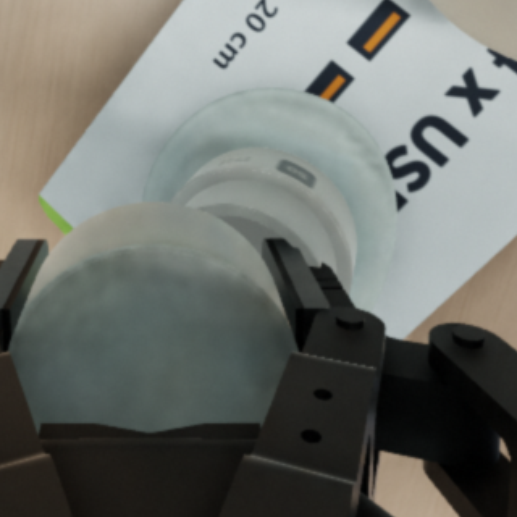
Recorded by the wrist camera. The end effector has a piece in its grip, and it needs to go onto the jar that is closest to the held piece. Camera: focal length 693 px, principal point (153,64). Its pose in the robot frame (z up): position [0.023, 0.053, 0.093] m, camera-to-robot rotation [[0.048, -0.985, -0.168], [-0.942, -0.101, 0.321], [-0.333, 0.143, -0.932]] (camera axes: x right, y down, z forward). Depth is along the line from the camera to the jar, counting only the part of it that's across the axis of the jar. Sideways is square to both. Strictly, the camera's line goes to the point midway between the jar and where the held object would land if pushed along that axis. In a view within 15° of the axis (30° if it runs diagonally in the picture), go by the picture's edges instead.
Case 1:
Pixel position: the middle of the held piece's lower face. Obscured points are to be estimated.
(154,323)
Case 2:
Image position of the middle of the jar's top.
(233,294)
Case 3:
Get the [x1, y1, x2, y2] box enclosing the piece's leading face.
[27, 201, 281, 439]
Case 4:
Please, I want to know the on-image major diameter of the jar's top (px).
195 px
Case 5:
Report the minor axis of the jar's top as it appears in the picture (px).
166 px
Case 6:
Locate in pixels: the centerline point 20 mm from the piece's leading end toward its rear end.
(153,379)
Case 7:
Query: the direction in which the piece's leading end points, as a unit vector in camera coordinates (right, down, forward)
[0.01, -0.14, 0.99]
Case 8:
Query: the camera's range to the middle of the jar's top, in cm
17.3 cm
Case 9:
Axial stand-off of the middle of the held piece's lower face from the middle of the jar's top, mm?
22.6 mm
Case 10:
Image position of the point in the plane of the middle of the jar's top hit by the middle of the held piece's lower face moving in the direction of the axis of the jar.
(185,277)
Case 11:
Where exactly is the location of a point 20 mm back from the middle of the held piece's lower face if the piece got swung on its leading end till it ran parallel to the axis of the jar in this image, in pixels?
(118,377)
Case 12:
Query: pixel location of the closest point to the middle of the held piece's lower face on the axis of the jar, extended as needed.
(208,344)
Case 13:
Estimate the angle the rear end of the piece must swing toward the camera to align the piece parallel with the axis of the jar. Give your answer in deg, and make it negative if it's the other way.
-10
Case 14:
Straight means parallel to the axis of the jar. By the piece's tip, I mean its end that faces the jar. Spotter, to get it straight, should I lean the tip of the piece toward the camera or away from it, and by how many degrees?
Toward the camera, 10°
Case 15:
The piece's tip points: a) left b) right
a
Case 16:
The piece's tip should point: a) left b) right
b
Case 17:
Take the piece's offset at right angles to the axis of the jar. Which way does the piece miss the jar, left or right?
left
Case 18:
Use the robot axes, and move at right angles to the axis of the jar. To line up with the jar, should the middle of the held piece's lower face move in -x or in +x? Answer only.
-x
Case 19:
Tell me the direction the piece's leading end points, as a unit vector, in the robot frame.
[-0.03, 0.32, -0.95]
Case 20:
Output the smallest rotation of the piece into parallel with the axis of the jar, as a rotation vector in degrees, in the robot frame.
[-19, -2, 0]
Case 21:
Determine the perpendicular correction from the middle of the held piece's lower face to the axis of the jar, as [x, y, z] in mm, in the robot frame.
[-1.7, -11.9, 0.0]
